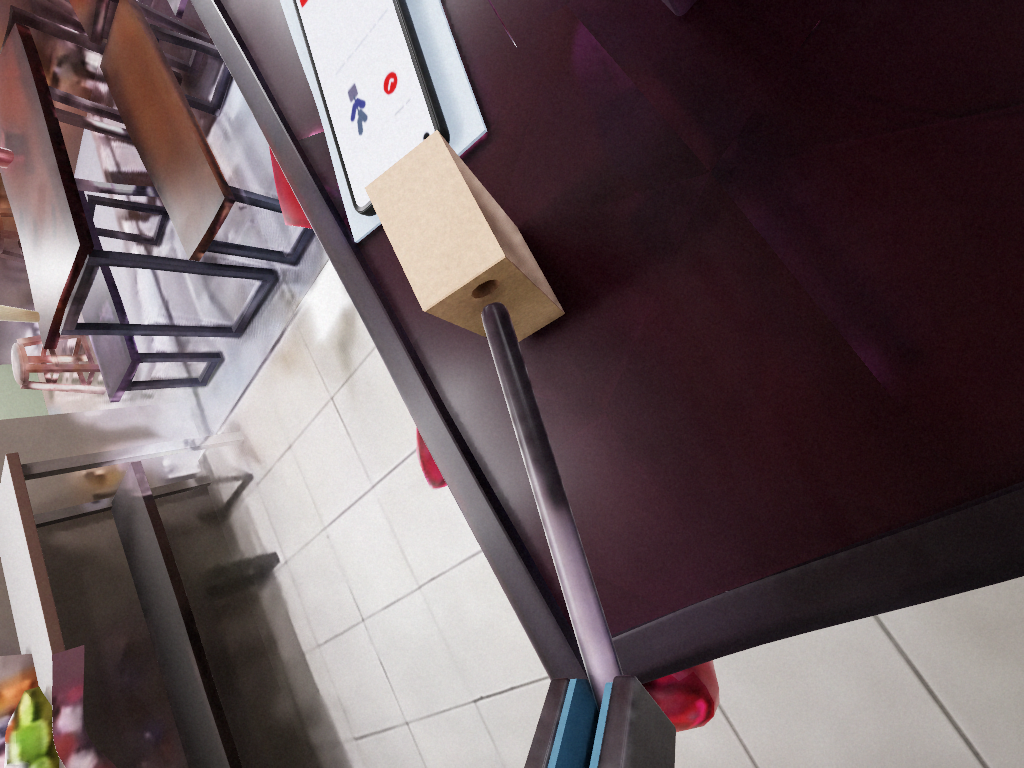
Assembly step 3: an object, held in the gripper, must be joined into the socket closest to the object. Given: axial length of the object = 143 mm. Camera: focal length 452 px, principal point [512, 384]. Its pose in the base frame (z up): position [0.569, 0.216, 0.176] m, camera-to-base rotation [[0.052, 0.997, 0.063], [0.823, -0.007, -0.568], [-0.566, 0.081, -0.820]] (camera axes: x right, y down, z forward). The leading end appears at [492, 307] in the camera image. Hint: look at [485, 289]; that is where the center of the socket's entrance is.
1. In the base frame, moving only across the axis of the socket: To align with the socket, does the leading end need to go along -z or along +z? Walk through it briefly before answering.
Move right ≈ 0.7 mm, along [-0.41, 0.76, -0.50]
Move farther from the camera ≈ -3.2 mm, along [0.24, -0.44, -0.86]
z: 0.7 × -0.5 + -3.2 × -0.86 = 2.4 mm
So: +z
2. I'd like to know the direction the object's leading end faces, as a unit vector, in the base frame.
[-0.92, -0.38, -0.14]
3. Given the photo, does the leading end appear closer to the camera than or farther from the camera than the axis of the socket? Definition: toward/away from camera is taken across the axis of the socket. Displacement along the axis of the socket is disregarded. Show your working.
Leading end at [492, 307], socket at [485, 289]
Gap along the axis ≈ 5.4 mm
Pushed straight in, it lands at [485, 293]
Its miss has a component of 4.2 px farther from the camera
Scale that way ≈ 1.31 px/mm
Offset = 4.2 / 1.31 = 3.2 mm
So: farther
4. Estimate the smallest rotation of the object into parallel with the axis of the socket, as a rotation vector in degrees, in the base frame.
[-4, 7, 6]
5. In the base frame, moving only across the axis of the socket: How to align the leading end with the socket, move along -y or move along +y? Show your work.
Move right ≈ 0.7 mm, along [-0.41, 0.76, -0.50]
Move farther from the camera ≈ -3.2 mm, along [0.24, -0.44, -0.86]
y: 0.7 × 0.76 + -3.2 × -0.44 = 1.9 mm
So: +y
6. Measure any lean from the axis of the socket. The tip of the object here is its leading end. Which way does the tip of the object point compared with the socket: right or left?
Right
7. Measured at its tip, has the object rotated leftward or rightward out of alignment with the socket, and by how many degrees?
Rightward, 9°
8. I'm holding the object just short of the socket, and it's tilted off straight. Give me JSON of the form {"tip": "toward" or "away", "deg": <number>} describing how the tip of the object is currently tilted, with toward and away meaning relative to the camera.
{"tip": "away", "deg": 4}
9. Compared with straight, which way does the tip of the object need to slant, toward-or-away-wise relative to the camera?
Toward the camera
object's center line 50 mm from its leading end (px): [538, 458]
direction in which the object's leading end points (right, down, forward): [-0.28, -0.92, 0.27]
